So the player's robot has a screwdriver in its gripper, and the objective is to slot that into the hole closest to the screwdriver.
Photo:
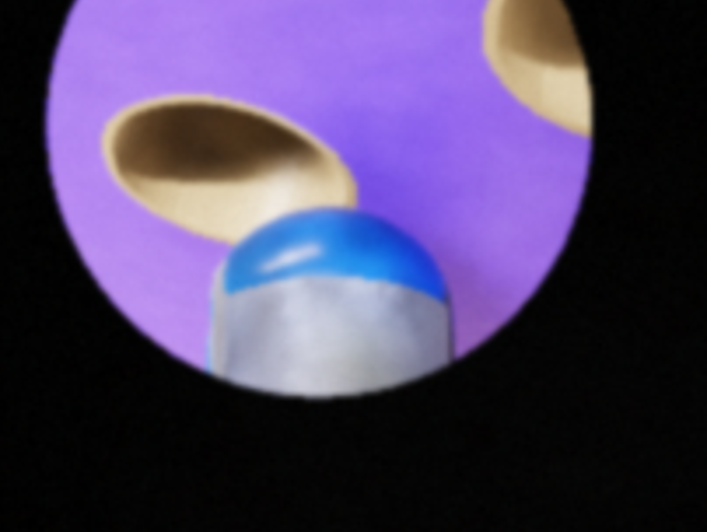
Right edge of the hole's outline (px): (345, 208)
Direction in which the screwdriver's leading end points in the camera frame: [-0.05, -0.82, 0.57]
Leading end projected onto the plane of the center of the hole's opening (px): (332, 209)

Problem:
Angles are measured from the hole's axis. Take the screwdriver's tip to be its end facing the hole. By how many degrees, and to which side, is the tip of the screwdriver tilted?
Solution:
11° to the left
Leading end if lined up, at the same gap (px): (222, 196)
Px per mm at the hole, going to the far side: 3.6
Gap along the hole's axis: 3.0 mm

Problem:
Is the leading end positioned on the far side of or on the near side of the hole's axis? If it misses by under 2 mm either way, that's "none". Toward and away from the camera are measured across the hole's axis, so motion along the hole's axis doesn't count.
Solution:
none
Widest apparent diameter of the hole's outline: 240 px
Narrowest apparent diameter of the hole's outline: 128 px
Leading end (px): (328, 226)
